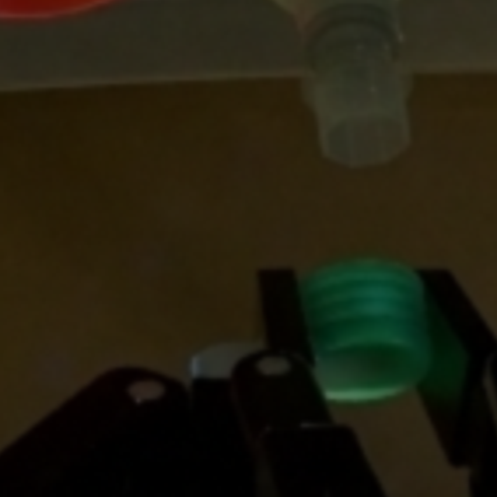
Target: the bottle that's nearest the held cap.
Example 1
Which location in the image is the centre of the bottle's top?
(365, 139)

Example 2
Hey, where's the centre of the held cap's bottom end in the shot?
(356, 293)

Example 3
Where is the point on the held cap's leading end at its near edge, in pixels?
(351, 258)

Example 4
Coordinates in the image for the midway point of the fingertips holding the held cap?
(352, 312)

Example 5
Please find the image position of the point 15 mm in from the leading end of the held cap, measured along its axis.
(363, 366)

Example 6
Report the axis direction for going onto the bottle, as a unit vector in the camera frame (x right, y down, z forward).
[-0.01, -0.84, 0.54]

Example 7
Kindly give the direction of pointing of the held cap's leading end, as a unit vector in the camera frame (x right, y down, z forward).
[-0.01, -0.82, 0.57]

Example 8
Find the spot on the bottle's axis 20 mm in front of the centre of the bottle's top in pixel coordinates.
(375, 218)

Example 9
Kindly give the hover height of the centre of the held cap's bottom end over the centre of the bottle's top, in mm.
38 mm

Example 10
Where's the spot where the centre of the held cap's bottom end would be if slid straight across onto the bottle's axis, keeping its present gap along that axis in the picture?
(385, 296)

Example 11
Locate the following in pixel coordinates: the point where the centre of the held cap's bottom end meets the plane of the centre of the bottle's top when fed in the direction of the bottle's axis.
(338, 134)

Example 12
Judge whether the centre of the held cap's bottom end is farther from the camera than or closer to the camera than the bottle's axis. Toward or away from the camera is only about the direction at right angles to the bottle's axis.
Closer

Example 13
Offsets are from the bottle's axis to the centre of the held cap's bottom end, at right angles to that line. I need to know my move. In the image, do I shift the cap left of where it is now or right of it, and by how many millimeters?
Right of it, 5 mm
